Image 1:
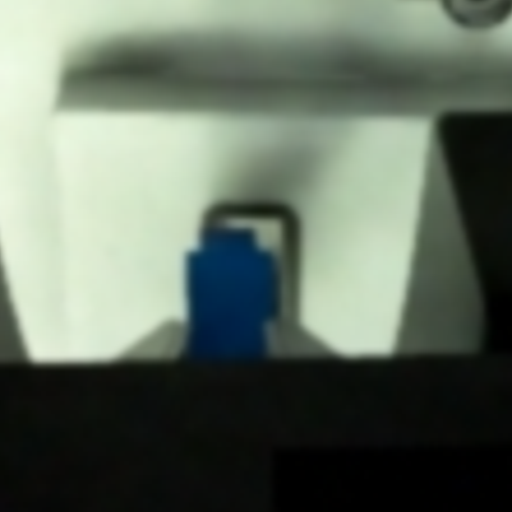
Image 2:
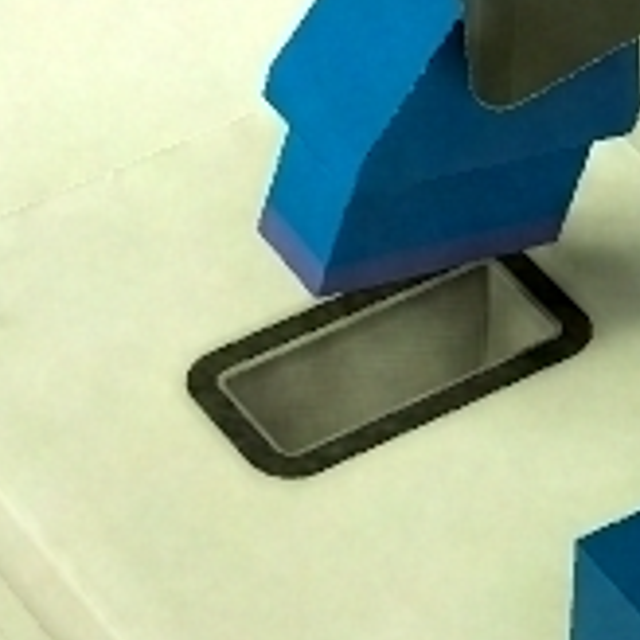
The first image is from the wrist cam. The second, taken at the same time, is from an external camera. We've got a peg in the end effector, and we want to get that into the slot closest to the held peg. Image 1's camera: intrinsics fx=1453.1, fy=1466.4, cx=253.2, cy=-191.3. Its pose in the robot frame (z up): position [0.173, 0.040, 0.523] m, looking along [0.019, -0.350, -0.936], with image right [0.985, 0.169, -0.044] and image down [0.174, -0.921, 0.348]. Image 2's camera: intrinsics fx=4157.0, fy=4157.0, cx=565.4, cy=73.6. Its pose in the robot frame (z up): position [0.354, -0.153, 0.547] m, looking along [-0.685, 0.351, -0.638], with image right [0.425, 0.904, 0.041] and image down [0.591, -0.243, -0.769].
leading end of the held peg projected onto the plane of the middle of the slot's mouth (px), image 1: (231, 266)
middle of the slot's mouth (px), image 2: (391, 353)
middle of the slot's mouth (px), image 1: (251, 286)
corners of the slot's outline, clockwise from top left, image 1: (220, 219), (281, 220), (281, 350), (222, 348)
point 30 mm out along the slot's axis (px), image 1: (238, 472)
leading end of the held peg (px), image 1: (228, 301)
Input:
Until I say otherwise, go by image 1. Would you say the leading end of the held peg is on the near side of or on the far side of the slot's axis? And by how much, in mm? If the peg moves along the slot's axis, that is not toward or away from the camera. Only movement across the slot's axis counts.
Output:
near side, 2.6 mm
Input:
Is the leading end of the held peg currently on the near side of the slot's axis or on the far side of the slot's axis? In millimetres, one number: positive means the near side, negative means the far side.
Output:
+2.6
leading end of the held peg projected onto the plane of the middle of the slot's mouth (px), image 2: (407, 313)
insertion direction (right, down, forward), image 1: [0.04, -0.35, 0.94]
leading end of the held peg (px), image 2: (409, 236)
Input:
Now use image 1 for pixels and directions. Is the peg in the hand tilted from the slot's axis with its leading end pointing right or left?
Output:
left
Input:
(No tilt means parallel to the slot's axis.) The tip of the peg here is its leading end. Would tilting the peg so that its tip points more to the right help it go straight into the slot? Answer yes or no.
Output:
yes
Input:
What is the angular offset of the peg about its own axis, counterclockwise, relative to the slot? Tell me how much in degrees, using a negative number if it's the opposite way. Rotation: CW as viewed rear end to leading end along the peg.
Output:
0
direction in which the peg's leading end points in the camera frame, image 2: [-0.28, 0.78, 0.56]
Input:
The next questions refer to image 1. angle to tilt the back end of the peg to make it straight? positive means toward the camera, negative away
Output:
-14°
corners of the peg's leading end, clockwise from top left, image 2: (255, 229), (497, 175), (558, 242), (315, 300)
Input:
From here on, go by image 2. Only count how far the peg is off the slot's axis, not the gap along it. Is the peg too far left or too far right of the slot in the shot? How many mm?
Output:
Right, 0.9 mm
